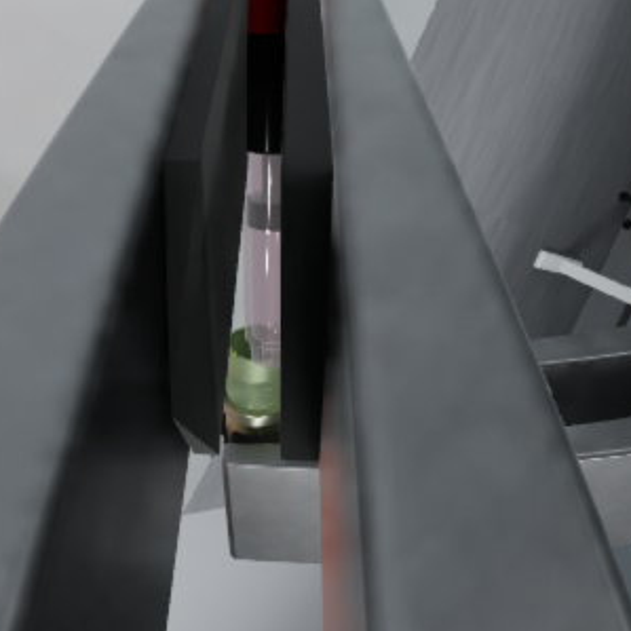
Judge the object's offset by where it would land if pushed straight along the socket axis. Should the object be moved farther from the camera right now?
Yes

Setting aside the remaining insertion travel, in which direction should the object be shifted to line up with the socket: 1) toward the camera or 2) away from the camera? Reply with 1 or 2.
2

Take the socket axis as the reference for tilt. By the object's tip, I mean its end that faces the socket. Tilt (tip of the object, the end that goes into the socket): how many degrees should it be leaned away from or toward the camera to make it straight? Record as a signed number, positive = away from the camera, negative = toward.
16.1°

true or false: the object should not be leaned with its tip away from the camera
false

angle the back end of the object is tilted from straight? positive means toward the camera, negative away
-16.1°

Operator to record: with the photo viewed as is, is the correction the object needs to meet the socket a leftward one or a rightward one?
Leftward
